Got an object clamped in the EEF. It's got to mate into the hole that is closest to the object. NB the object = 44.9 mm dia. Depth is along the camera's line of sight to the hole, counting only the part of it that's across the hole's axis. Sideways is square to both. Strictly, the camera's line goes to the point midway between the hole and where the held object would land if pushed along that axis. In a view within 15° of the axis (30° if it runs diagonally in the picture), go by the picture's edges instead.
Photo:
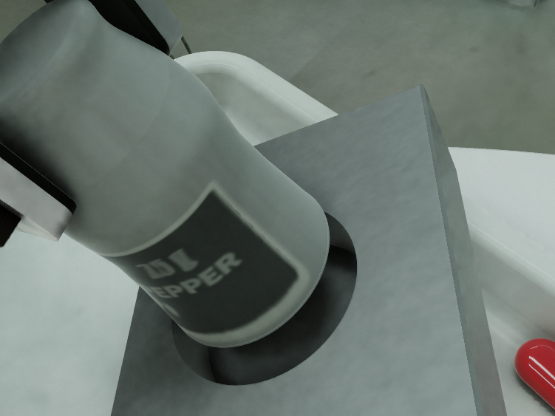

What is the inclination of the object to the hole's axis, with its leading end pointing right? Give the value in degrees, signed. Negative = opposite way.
4
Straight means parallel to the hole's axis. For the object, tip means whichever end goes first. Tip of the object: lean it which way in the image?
Left
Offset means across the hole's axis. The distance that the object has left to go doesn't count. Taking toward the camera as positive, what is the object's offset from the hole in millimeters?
-7.4 mm
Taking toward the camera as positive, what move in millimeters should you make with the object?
7.4 mm
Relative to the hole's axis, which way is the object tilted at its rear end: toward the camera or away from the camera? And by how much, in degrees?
Toward, 1 degree
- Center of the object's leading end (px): x=244, y=260
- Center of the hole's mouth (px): x=257, y=287
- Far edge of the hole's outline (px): x=213, y=238
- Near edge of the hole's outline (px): x=315, y=352
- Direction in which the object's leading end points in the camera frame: [0.54, 0.51, 0.67]
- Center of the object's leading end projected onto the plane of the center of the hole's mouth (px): x=249, y=265
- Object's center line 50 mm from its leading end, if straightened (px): x=115, y=115
